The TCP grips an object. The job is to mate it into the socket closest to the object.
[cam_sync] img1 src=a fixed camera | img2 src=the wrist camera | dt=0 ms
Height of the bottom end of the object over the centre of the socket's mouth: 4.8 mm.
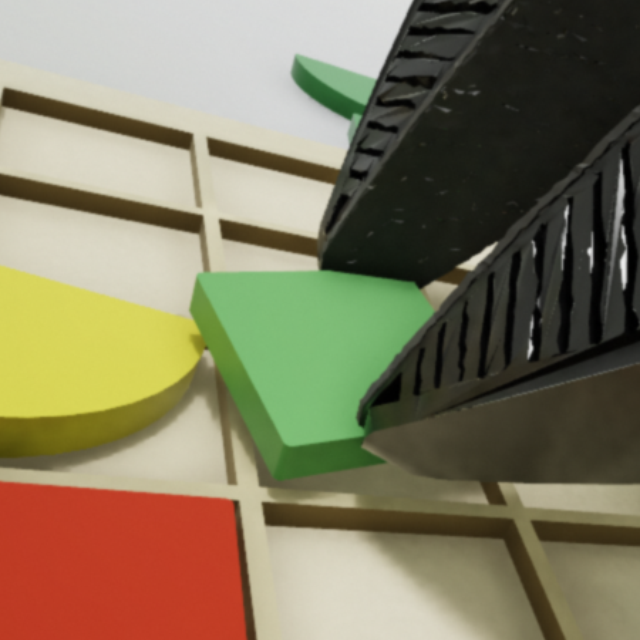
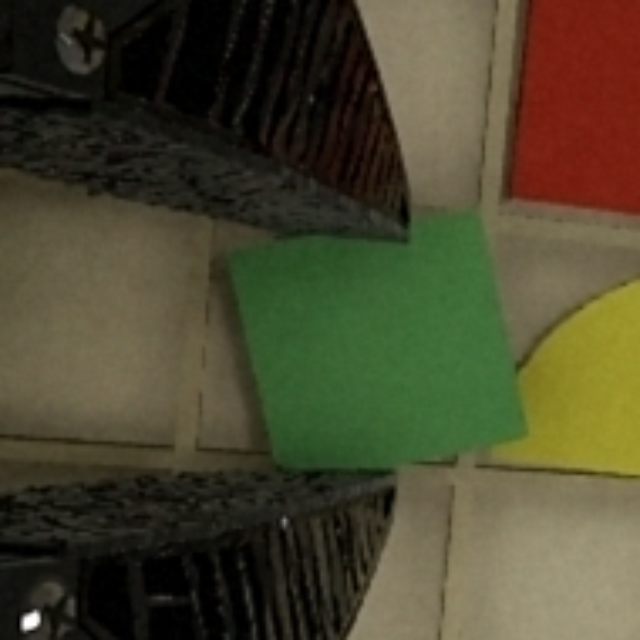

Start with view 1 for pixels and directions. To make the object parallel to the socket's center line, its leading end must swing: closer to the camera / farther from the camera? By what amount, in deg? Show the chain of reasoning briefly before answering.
Leading end at (342, 377)
10 mm back along its center line: (367, 308)
If it were straight, that would be at (368, 302)
The difference has a component of 5.3 px closer to the camera
At about 4.32 px/mm, that's 5.3 / 4.32 = 1.2 mm
Its back end leans asin(1.2 / 10) = 7° that way, so its leading end points farther from the camera
So: 7° closer
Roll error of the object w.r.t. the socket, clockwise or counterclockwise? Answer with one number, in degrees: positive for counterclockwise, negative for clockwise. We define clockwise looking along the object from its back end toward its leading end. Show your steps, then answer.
Across its leading end, its midline runs from (228, 388) to (440, 367)
Matched to the socket, that would run from (220, 363) to (451, 389)
So it's rolled about 17° counterclockwise
So: +17
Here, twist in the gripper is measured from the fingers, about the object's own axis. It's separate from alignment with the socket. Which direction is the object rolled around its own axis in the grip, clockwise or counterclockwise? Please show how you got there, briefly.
Across its leading end, its midline runs from (228, 388) to (440, 367)
Square in the fingers, that would run from (221, 365) to (450, 387)
So it's rolled about 15° counterclockwise
So: Counterclockwise
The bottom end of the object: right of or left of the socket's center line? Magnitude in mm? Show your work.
Leading end at (342, 377), socket at (367, 416)
Gap along the axis ≈ 4.8 mm
Pushed straight in, it lands at (331, 410)
Its miss has a component of 35.4 px left
Scale that way ≈ 8.76 px/mm
Offset = 35.4 / 8.76 = 4.0 mm
So: 4.0 mm left
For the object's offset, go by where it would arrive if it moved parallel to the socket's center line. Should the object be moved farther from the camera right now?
Yes
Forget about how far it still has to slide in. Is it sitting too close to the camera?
Yes
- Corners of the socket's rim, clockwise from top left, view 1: (234, 331), (447, 363), (508, 506), (256, 487)
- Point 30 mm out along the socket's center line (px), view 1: (451, 185)
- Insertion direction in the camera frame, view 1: [-0.38, 0.79, 0.48]
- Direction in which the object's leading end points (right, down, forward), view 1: [-0.39, 0.72, 0.58]
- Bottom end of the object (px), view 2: (380, 347)
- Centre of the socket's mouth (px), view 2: (339, 338)
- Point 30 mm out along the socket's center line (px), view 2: (341, 368)
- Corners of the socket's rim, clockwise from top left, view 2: (213, 198), (479, 228), (457, 468), (193, 452)
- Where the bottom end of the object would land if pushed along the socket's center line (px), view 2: (379, 343)
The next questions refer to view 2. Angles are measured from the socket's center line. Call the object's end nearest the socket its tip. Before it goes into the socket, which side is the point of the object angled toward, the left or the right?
It's angled toward the left.
